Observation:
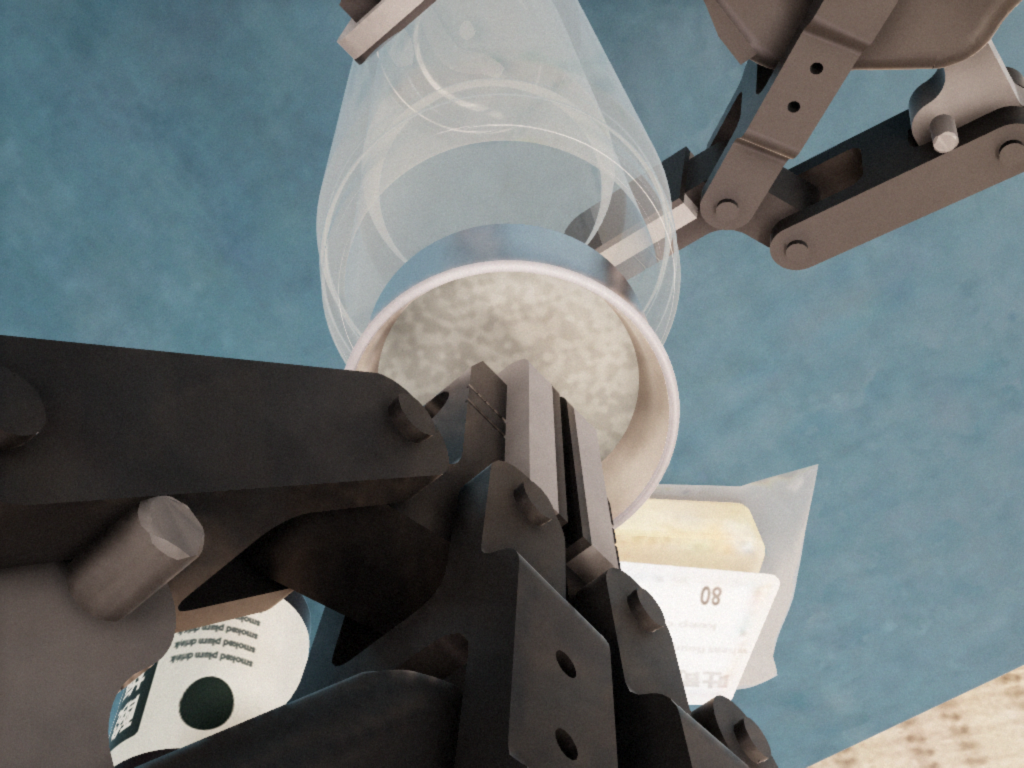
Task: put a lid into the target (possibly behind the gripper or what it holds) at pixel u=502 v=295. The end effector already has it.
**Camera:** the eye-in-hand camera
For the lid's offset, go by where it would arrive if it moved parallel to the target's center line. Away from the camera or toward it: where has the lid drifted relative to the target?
Away from it
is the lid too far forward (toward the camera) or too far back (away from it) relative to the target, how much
too far back, 7 mm
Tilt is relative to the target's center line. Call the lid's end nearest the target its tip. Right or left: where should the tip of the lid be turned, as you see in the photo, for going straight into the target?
left
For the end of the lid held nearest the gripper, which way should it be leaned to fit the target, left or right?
right
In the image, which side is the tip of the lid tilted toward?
Right
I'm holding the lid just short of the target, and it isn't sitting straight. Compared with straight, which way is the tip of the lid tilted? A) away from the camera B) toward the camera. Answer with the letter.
A
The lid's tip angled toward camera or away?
away
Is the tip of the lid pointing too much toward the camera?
No
